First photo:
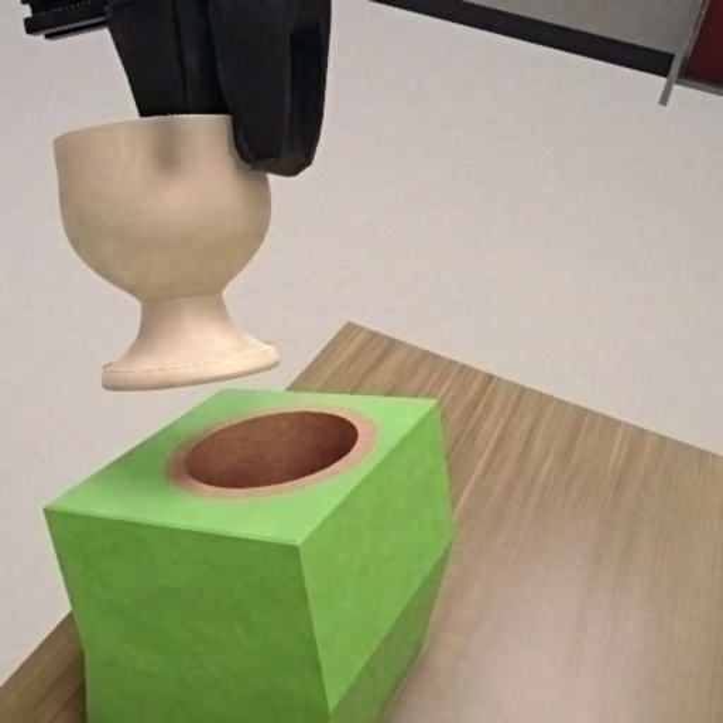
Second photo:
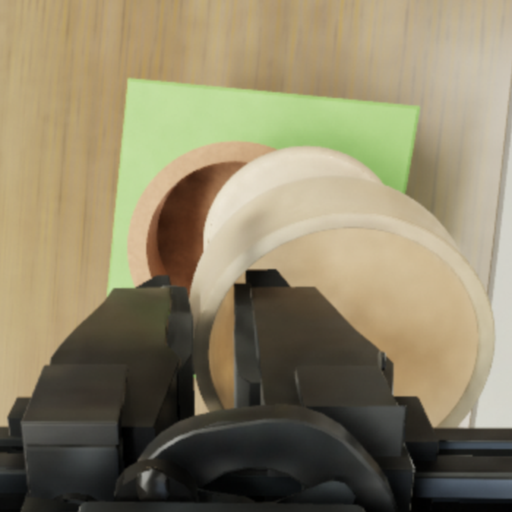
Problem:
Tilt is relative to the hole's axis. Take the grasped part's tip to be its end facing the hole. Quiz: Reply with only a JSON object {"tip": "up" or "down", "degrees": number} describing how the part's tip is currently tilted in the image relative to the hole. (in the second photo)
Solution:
{"tip": "up", "degrees": 12}

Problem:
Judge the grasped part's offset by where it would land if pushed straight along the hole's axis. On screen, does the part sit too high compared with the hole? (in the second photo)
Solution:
Yes

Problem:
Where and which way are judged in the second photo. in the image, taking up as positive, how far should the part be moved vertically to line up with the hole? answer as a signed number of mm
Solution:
-5 mm

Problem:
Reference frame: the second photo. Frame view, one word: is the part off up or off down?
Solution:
up

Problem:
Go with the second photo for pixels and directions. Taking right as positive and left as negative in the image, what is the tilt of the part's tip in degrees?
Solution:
-3°

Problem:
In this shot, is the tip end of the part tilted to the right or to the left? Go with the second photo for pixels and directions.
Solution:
It's tilted to the left.

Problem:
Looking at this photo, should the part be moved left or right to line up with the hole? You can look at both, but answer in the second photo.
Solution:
It should be moved left.

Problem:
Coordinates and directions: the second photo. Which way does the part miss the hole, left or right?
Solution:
right
